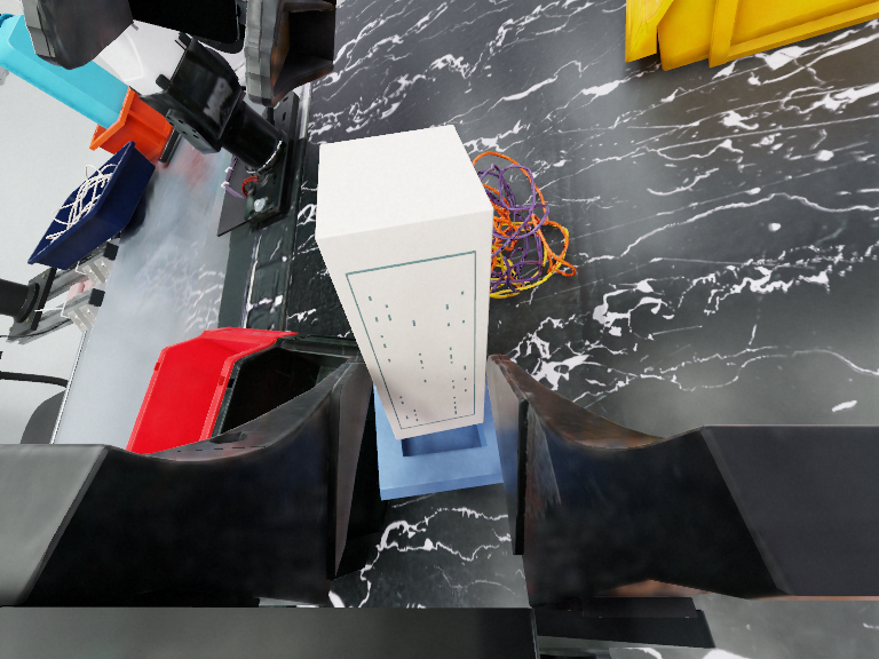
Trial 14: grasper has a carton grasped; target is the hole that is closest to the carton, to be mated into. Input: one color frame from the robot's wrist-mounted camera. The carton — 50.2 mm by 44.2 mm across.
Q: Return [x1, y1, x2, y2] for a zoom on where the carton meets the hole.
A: [120, 40, 620, 540]
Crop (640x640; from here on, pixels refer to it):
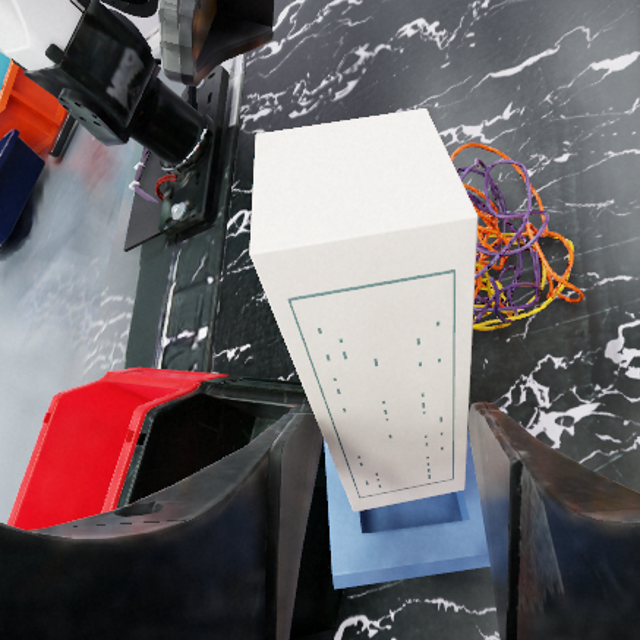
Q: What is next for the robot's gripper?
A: Swing the carton's tail end 8 degrees right and 3 degrees to the far side, pivoting on its leading end. Shift the carton 5 mm right and 1 mm to the far side. Then slide it straight in.
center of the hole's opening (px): [406, 471]
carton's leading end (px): [398, 445]
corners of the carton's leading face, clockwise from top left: [341, 407], [437, 389], [465, 490], [353, 512]
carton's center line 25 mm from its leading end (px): [393, 412]
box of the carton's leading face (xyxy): [341, 389, 465, 512]
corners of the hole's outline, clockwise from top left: [350, 428], [444, 419], [470, 520], [361, 534]
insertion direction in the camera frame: [-0.08, 0.65, 0.76]
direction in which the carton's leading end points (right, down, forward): [0.07, 0.63, 0.78]
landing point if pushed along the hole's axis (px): [395, 471]
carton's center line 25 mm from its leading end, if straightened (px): [402, 411]
